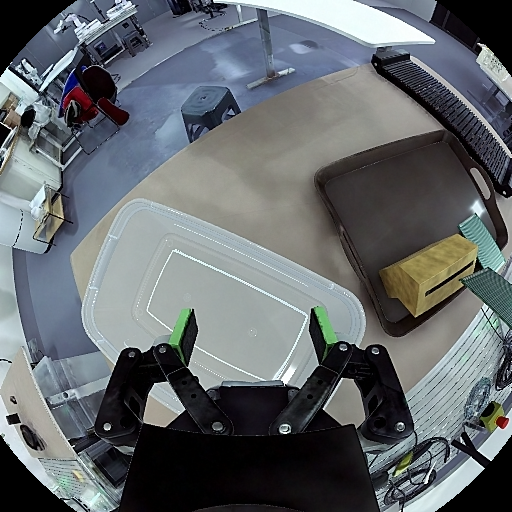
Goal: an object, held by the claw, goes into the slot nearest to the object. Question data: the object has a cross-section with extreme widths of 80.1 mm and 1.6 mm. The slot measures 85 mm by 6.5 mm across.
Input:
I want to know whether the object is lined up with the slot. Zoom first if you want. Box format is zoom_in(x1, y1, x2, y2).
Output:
zoom_in(400, 210, 510, 320)
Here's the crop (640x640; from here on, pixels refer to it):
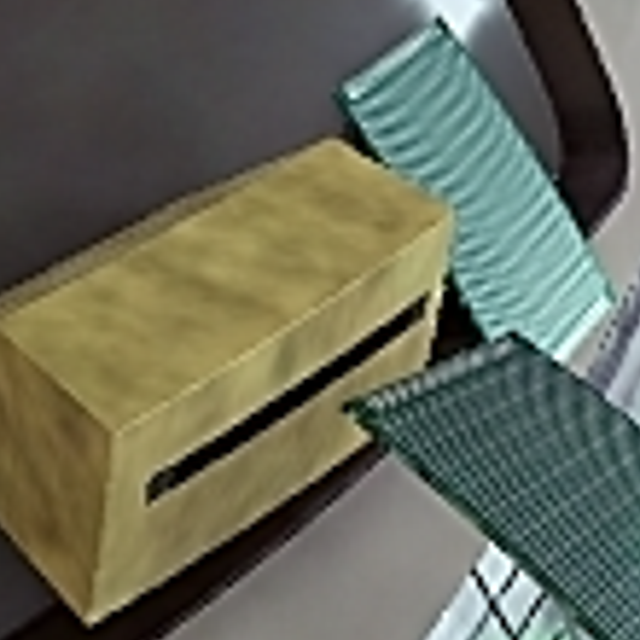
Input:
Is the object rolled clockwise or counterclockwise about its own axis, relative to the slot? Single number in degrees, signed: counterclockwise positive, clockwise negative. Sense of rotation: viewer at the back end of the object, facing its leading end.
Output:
-15
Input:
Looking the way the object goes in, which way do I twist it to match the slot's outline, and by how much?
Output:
Counterclockwise, 15°
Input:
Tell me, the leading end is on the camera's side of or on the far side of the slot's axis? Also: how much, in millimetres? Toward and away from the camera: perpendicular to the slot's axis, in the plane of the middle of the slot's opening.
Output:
Unclear from this view: somewhere between 1 mm to the camera's side and 12 mm to the far side. A closer look or another angle would help.
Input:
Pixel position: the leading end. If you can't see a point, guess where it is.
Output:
(437, 366)
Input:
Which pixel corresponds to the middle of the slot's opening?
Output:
(303, 392)
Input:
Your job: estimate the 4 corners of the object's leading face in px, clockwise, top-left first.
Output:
(342, 402), (514, 329), (512, 335), (339, 409)
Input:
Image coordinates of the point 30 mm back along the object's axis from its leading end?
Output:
(535, 444)
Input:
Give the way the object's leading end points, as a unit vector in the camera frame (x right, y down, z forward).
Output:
[-0.08, -0.45, 0.89]
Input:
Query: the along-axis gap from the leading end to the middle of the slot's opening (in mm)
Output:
23 mm
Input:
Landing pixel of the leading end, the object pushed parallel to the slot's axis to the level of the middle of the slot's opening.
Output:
(365, 313)
